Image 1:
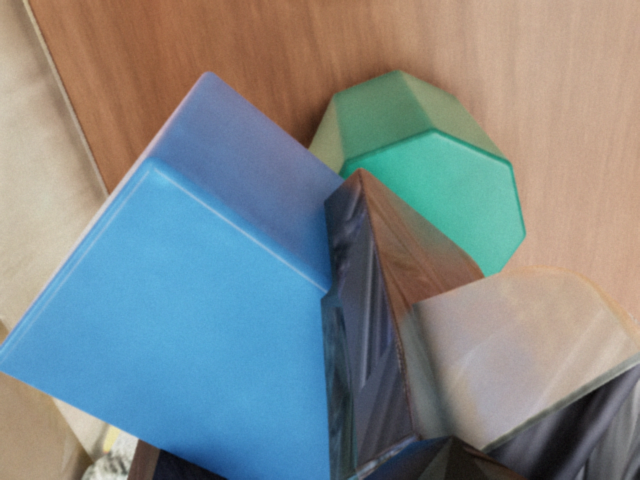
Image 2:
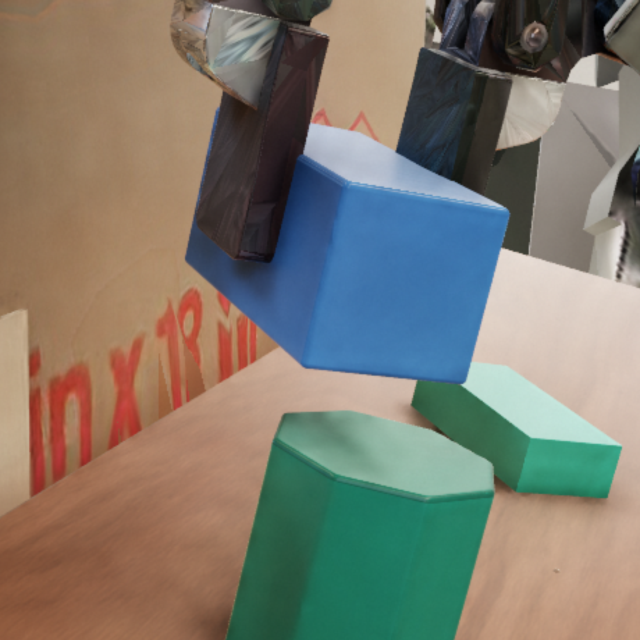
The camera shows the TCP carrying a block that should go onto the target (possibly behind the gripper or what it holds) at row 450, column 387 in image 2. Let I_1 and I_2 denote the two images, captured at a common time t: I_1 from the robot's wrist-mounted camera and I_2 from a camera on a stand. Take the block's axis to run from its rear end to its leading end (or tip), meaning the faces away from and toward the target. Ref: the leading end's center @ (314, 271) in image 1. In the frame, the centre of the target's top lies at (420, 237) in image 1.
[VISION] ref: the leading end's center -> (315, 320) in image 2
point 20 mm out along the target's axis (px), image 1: (445, 306)
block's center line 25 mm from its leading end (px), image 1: (317, 398)
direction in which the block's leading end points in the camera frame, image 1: [-0.02, -0.52, 0.85]
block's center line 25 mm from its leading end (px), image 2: (348, 177)
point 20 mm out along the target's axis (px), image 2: (416, 337)
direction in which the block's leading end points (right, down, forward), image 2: [-0.24, 0.94, 0.26]
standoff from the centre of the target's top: 16.0 mm
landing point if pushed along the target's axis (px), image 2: (294, 407)
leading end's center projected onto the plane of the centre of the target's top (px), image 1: (312, 219)
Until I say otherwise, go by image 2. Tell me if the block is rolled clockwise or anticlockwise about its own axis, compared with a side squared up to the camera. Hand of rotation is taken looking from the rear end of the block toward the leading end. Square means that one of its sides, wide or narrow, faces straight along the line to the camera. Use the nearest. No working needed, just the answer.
anticlockwise
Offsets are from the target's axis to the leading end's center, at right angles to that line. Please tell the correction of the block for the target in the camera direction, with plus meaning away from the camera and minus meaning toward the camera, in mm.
-10.9 mm
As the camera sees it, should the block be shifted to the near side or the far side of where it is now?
the near side
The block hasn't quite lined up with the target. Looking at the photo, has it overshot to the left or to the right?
It has overshot to the left.
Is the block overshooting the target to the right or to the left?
left
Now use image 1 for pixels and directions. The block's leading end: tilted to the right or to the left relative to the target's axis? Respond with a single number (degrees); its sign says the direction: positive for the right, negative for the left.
0
